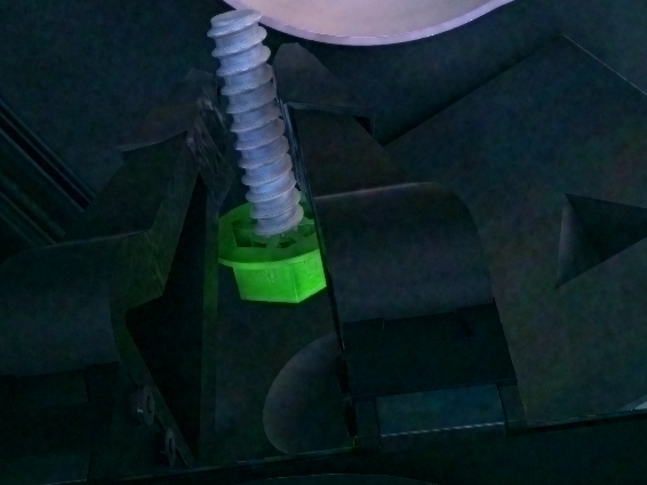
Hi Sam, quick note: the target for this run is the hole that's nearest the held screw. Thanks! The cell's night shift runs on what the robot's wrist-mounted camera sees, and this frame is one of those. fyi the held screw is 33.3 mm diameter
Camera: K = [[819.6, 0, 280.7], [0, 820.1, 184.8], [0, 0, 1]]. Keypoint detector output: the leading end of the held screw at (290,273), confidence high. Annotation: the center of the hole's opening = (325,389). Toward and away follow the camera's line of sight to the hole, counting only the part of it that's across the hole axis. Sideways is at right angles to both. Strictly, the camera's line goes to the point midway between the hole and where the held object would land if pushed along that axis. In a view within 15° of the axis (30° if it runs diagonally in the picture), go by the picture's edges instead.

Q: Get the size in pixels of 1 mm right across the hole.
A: 4.3
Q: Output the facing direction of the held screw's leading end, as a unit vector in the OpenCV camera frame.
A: [0.19, 0.90, 0.39]
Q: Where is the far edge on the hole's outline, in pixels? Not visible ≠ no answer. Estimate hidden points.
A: (297,352)
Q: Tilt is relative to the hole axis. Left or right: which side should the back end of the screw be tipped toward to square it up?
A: Left
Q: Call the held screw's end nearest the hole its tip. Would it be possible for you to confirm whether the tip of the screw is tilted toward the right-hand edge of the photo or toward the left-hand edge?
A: It is tilted toward the left-hand edge.
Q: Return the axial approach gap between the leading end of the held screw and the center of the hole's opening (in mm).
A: 27.8
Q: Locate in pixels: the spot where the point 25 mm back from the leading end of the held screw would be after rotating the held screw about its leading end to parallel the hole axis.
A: (227,196)
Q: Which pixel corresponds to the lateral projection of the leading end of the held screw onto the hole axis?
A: (261,314)
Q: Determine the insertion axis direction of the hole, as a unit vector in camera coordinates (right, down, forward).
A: [0.53, 0.71, 0.47]
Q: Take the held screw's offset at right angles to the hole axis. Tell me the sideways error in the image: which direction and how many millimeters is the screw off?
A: Right, 10.7 mm
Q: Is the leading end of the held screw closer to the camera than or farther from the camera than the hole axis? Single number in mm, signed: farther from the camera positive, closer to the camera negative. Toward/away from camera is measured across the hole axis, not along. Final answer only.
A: 5.1
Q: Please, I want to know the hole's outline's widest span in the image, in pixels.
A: 151
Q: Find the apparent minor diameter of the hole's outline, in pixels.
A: 100
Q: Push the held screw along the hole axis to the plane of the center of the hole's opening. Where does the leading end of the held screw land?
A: (350,349)
